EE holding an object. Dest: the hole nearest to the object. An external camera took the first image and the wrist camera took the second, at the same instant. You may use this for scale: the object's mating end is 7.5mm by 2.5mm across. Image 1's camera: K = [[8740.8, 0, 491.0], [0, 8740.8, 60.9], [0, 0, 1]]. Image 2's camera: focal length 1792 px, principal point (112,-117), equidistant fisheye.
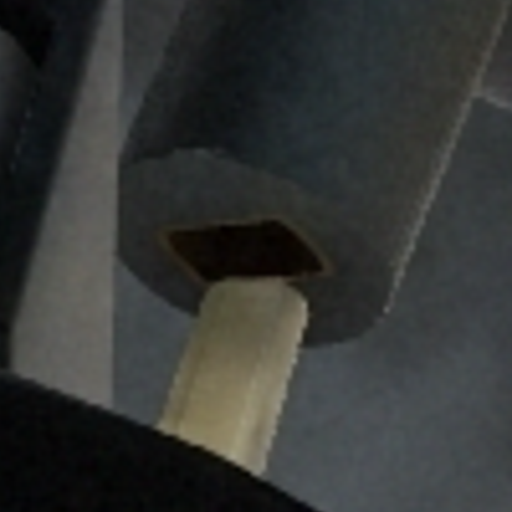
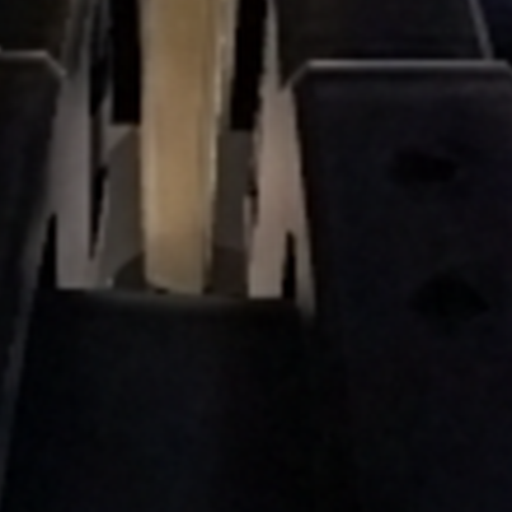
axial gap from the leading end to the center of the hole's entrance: 3.6 mm
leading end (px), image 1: (262,289)
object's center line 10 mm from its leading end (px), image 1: (223,404)
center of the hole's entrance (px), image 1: (244,252)
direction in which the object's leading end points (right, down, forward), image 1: [0.25, -0.76, 0.61]
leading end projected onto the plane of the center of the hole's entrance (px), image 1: (279,247)
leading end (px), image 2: (175,284)
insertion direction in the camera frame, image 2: [-0.08, 0.82, 0.57]
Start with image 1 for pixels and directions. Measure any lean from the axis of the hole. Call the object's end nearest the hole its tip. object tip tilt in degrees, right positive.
-3
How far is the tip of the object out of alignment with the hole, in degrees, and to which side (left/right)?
3 degrees, left
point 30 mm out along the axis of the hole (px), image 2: (232,107)
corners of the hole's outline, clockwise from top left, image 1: (160,232), (286,219), (329,272), (203,284)
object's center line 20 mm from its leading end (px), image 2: (180,150)
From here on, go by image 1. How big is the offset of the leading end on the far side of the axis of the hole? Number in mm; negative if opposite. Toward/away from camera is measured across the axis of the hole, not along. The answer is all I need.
-2.2
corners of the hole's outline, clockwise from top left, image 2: (152,284), (249,294), (247,333), (148,323)
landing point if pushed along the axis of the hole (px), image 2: (172,306)
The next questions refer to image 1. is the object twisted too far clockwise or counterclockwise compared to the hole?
clockwise
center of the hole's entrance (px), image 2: (199,308)
